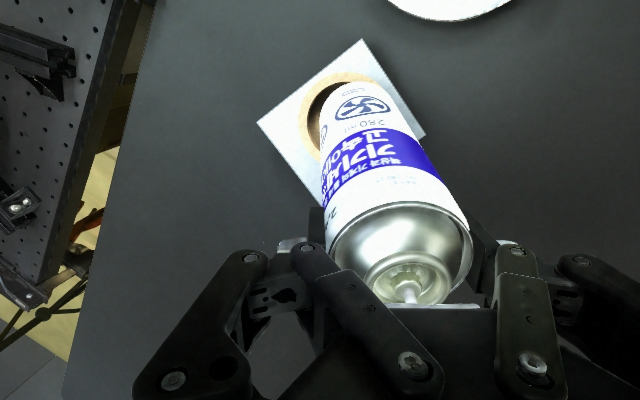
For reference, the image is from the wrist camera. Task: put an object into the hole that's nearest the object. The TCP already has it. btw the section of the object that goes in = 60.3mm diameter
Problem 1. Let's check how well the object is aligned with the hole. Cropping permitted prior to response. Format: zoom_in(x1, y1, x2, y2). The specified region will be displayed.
zoom_in(140, 0, 510, 370)
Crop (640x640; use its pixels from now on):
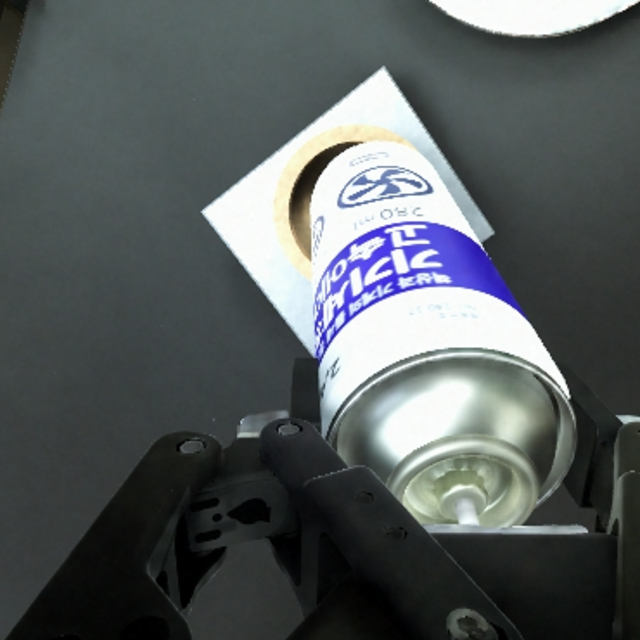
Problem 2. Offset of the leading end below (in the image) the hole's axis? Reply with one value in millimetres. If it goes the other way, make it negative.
-3
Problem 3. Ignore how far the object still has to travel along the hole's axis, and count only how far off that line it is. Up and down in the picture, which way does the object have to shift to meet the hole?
Down
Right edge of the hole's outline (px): (424, 212)
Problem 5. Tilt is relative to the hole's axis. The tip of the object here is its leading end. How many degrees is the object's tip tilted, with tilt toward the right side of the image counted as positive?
-2.3°
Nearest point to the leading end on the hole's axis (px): (356, 213)
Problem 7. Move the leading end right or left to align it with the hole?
Left
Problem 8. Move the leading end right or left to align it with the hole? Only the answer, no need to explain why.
Left
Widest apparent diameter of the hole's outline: 139 px
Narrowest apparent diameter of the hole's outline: 134 px
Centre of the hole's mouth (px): (356, 212)
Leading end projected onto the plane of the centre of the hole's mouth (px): (374, 204)
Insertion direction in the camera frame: [0.03, -0.26, 0.97]
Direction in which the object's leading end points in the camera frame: [-0.01, -0.54, 0.84]
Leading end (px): (375, 205)
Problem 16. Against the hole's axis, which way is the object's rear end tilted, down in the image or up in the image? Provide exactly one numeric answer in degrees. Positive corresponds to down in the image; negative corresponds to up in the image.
17.6
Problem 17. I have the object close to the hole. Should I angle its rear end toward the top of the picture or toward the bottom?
Top
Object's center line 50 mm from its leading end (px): (388, 249)
